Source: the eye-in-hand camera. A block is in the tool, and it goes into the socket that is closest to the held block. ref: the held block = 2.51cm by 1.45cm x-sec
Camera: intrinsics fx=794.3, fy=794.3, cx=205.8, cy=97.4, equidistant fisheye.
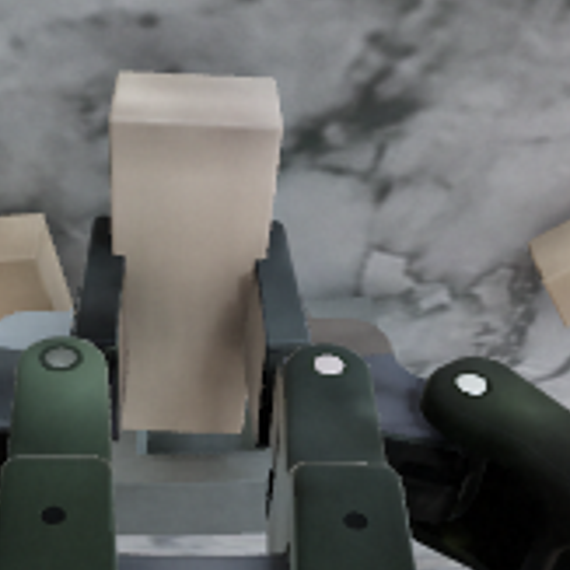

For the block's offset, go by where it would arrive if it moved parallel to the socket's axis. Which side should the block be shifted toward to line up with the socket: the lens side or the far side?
the far side
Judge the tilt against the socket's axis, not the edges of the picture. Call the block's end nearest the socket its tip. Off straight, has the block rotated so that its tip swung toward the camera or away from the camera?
Toward the camera
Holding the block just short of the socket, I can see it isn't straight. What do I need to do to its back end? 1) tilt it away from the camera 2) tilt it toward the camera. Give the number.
2
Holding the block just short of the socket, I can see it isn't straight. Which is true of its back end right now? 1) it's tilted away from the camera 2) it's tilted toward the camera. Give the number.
1
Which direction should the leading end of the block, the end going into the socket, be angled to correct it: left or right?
right
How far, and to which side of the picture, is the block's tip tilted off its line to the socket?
8.4° to the left
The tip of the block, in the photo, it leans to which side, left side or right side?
left
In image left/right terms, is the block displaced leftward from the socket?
Yes
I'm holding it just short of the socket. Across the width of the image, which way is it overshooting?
To the left.
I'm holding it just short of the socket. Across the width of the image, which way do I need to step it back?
To the right.
